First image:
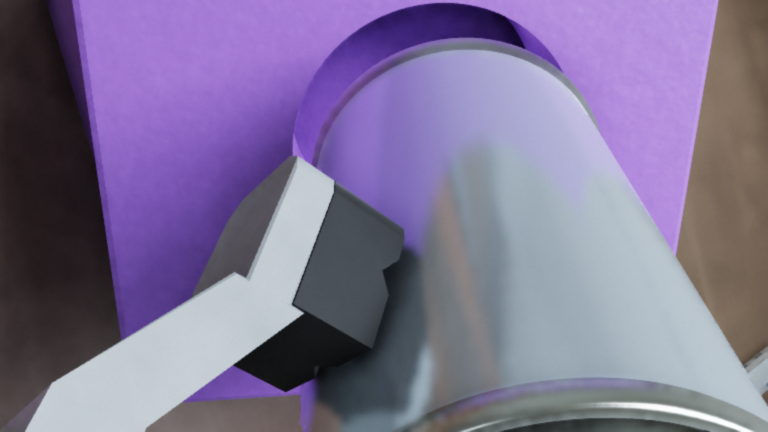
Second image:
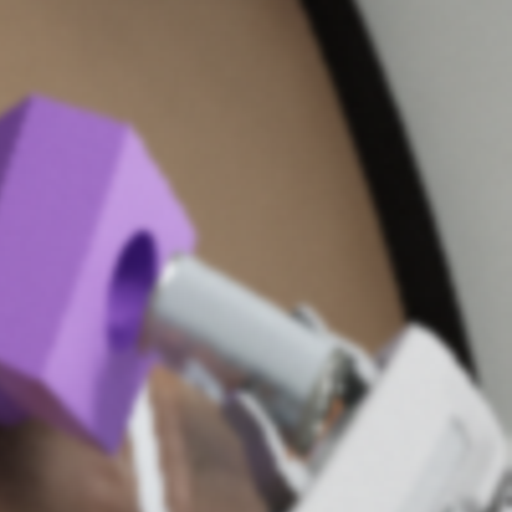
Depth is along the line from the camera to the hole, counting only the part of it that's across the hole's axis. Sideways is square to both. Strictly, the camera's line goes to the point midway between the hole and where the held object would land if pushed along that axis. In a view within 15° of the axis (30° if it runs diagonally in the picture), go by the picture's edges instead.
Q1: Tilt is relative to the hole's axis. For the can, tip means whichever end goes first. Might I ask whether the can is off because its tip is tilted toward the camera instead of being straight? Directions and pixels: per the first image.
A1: Yes
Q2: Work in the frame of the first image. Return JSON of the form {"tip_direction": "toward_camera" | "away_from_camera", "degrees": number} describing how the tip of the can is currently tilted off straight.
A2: {"tip_direction": "toward_camera", "degrees": 4}
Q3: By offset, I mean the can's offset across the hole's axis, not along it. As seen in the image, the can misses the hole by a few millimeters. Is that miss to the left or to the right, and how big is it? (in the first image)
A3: To the right, 0.8 mm
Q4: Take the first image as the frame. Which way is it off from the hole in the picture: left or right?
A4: Right
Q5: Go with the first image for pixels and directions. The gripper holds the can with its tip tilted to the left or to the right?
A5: The tip is tilted to the right.
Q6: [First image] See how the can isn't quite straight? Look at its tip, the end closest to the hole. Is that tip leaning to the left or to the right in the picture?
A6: Right
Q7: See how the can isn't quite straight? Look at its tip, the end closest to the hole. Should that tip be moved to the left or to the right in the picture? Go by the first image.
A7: Left
